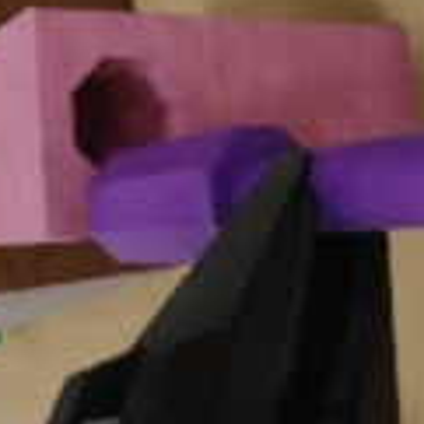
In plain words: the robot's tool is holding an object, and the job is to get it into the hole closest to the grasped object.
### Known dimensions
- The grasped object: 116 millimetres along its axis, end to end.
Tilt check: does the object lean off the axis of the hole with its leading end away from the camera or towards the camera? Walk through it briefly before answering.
If it were straight, the object would be seen about 27° from end-on
It's seen about 25° from end-on
Its tail end leans 27 - 25 = 2° towards the camera, so its leading end points away from the camera
Answer: away

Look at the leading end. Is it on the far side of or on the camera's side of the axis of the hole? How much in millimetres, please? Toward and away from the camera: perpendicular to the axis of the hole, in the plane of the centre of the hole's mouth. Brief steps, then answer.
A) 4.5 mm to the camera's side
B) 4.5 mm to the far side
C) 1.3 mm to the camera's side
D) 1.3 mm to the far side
Leading end at (134, 206), hole at (131, 119)
Gap along the axis ≈ 2.7 mm
Pushed straight in, it lands at (127, 207)
Its miss has a component of 23.5 px towards the camera
Scale that way ≈ 5.24 px/mm
Offset = 23.5 / 5.24 = 4.5 mm
Answer: A

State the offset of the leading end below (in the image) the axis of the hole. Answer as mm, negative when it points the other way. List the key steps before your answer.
Leading end at (134, 206), hole at (131, 119)
Gap along the axis ≈ 2.7 mm
Pushed straight in, it lands at (127, 207)
Its miss has a component of 84.7 px down in the image
Scale that way ≈ 5.89 px/mm
Offset = 84.7 / 5.89 = 14.4 mm
Answer: 14.4
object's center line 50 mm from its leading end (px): (313, 189)
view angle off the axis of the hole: 28°
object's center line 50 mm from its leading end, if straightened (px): (322, 179)
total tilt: 2°
